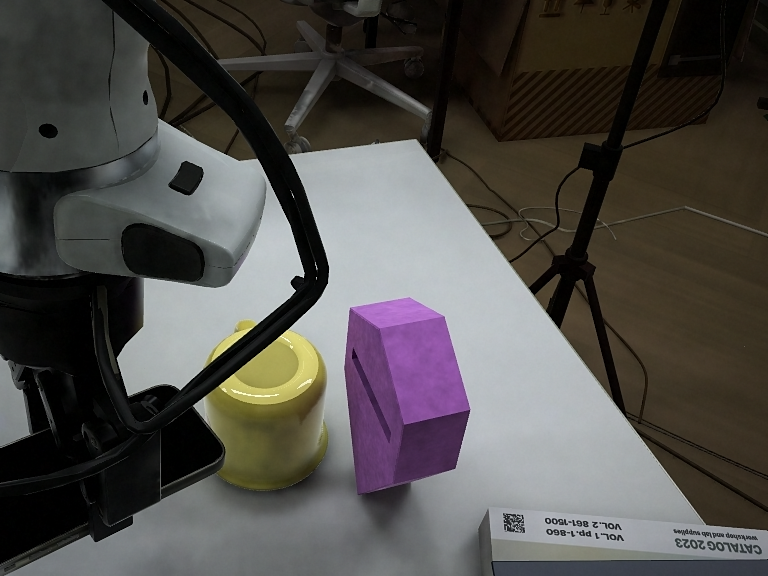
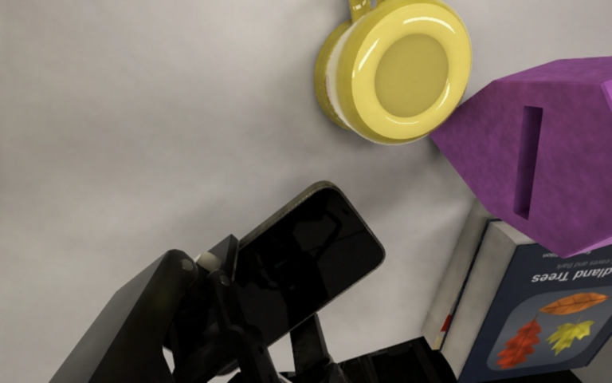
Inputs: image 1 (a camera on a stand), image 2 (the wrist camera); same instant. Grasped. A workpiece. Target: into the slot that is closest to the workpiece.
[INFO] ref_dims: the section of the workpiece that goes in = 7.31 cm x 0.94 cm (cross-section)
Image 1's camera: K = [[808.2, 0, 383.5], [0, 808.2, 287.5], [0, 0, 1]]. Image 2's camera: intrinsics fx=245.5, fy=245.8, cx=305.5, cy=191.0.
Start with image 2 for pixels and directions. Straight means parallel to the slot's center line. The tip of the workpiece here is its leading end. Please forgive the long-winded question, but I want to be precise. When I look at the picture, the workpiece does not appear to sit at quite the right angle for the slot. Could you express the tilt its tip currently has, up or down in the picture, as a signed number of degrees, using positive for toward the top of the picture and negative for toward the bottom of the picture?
+19°
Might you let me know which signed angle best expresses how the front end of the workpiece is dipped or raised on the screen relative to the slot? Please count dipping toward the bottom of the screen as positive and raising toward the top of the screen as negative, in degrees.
-19°
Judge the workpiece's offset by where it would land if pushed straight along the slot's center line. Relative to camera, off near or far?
Near
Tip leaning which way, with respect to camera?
Toward the camera.
